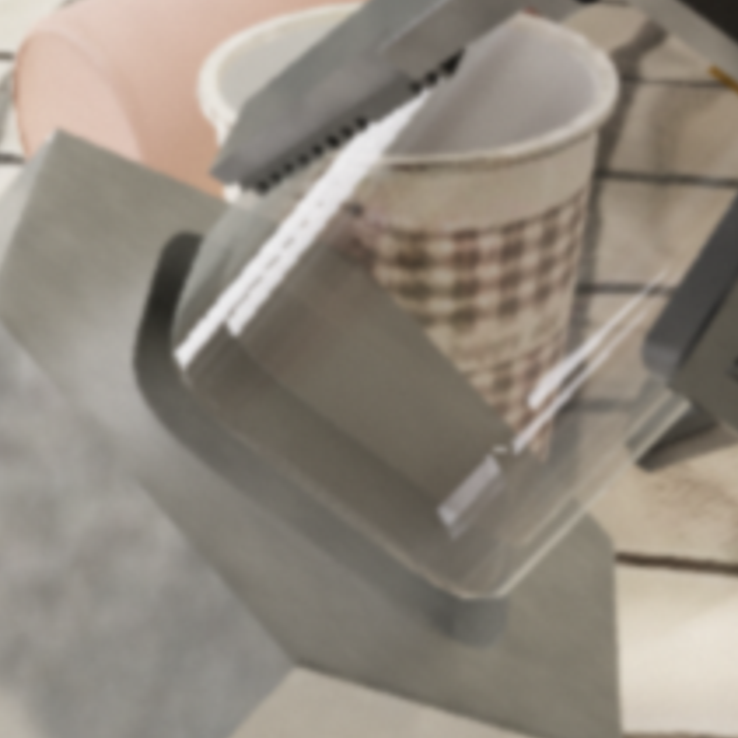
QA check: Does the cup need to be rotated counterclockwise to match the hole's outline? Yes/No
Yes
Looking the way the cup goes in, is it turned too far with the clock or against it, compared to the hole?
With it
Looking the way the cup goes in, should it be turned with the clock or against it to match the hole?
Against it
